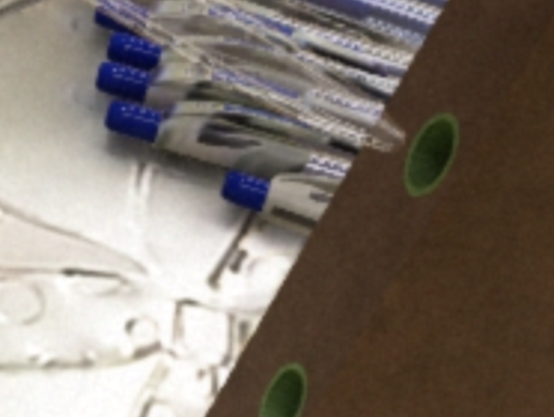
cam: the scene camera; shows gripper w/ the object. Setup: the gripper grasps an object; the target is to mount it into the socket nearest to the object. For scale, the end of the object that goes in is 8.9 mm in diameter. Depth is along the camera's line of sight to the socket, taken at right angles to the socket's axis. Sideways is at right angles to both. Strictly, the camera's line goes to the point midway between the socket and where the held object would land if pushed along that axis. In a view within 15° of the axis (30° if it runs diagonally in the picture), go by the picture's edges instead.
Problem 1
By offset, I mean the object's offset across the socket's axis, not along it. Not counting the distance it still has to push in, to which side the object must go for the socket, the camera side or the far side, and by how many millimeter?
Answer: To the far side, 2.4 mm.
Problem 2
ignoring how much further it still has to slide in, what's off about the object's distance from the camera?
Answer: it's too close
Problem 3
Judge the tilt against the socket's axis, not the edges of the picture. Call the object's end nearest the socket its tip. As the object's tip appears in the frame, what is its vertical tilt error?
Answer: Tip tilted down
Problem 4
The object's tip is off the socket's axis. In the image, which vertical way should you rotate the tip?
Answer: Up
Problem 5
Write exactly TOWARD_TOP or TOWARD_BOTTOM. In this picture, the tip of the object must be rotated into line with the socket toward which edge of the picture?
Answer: TOWARD_TOP
